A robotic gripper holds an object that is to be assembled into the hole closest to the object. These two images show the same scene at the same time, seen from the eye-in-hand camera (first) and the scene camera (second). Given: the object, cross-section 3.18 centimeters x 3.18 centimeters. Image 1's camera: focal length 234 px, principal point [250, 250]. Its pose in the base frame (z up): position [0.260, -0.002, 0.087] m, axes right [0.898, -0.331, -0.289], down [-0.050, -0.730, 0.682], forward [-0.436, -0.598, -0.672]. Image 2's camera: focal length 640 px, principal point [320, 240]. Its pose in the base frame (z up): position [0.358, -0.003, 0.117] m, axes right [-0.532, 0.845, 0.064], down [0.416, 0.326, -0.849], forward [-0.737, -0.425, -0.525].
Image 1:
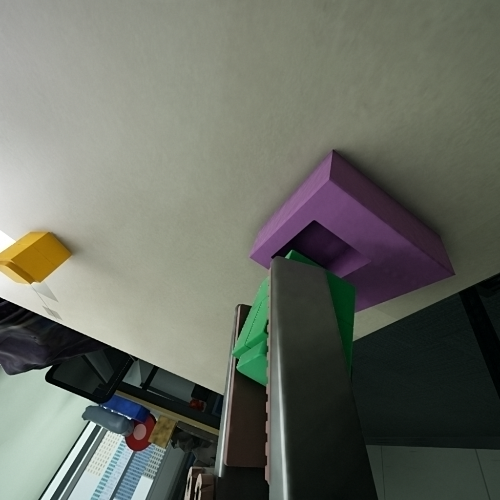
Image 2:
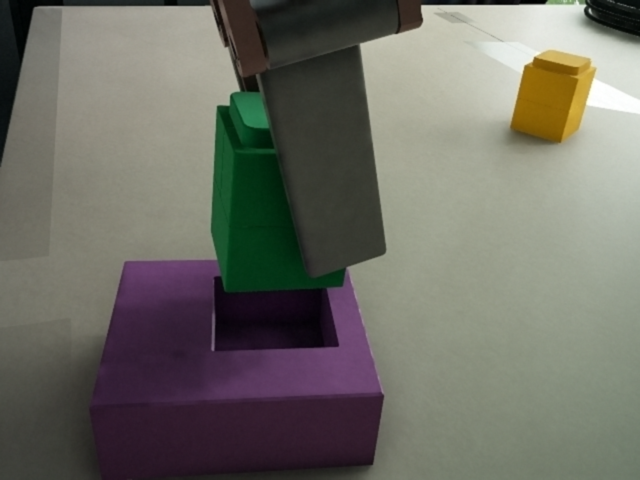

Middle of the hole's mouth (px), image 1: [317, 259]
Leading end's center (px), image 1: [304, 285]
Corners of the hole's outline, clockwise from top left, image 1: [270, 257], [314, 219], [371, 261], [319, 289]
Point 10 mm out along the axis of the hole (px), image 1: [315, 274]
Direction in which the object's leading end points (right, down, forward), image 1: [0.35, -0.66, 0.67]
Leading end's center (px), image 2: [273, 257]
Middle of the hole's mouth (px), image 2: [272, 309]
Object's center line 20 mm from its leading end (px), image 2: [280, 193]
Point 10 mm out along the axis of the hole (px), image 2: [273, 280]
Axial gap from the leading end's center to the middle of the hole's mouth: 13.4 mm
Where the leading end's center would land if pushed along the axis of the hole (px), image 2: [272, 295]
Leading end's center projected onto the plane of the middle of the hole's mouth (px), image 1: [307, 264]

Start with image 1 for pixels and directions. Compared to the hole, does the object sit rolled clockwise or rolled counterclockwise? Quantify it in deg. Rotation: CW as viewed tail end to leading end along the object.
Counterclockwise, 8 degrees

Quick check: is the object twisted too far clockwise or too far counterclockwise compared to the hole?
counterclockwise

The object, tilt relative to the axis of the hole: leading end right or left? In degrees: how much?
Right, 4 degrees

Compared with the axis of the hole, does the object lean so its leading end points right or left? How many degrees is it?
Right, 4 degrees

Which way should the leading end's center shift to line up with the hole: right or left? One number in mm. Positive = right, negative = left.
4.1

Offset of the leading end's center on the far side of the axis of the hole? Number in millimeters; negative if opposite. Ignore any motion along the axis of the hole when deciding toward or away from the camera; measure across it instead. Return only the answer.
4.9
